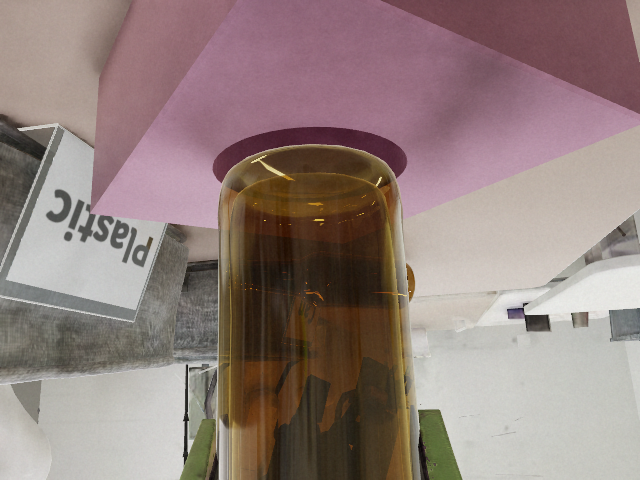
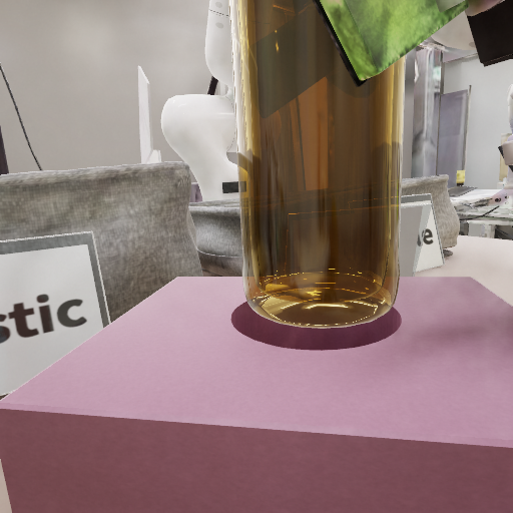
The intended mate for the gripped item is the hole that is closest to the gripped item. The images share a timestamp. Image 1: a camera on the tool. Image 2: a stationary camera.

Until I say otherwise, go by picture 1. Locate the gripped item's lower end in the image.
(308, 175)
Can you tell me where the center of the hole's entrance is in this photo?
(310, 171)
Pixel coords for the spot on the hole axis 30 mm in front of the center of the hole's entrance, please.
(314, 267)
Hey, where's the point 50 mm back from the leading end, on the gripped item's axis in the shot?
(315, 345)
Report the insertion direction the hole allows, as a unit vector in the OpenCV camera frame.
[-0.05, -0.97, 0.25]
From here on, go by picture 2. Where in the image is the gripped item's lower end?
(318, 304)
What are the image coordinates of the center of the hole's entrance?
(313, 312)
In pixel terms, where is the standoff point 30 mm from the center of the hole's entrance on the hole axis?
(312, 229)
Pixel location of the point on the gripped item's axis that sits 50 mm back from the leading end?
(317, 160)
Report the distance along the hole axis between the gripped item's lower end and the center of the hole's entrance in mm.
2 mm
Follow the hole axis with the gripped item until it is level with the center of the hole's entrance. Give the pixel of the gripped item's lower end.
(318, 311)
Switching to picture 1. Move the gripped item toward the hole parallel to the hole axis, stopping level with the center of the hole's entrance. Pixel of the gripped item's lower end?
(308, 168)
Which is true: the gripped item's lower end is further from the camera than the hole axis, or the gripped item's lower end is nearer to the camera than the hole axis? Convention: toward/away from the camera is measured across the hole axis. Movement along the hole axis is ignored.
nearer
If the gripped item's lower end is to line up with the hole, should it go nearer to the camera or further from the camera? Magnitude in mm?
further, 2 mm
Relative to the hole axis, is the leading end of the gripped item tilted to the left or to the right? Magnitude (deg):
0°
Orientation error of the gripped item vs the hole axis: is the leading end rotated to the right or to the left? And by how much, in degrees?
0°
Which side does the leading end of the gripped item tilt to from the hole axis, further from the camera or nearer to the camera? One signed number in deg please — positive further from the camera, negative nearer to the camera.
0
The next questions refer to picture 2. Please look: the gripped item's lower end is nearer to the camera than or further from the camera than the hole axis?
further
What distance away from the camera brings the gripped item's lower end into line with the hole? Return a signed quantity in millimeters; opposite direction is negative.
-2
